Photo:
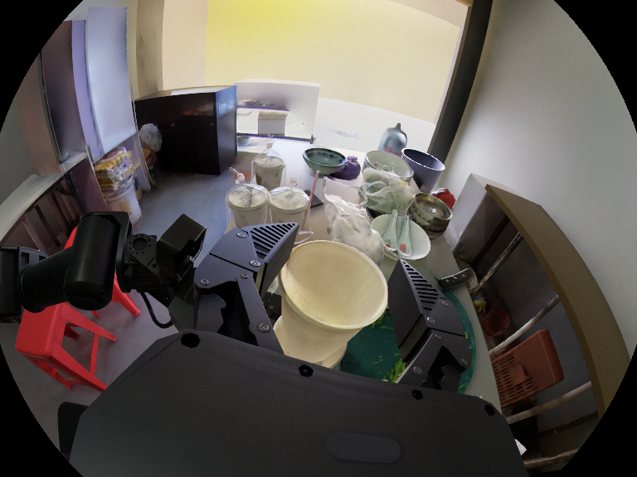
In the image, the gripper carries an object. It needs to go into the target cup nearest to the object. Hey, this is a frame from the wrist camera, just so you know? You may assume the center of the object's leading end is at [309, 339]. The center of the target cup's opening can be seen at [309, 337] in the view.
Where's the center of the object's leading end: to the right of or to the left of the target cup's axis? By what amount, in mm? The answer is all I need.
Left, 0.3 mm
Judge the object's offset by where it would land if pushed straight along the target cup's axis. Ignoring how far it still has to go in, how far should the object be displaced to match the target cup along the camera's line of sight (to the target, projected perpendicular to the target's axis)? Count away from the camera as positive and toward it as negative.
+4.1 mm
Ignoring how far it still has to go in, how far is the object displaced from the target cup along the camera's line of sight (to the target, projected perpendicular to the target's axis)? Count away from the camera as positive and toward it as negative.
-4.1 mm
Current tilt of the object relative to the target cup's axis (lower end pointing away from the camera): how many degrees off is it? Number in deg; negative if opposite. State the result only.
-5.1
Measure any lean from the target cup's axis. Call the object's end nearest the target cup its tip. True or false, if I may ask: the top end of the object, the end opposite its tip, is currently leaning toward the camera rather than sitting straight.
False
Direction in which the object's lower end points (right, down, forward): [-0.22, 0.76, 0.62]
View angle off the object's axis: 27.5 degrees
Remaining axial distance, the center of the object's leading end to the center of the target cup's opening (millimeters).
Hard to tell at this size: probably 0 to 10 mm. A closer look would settle it.
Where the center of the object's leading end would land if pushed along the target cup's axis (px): [308, 340]
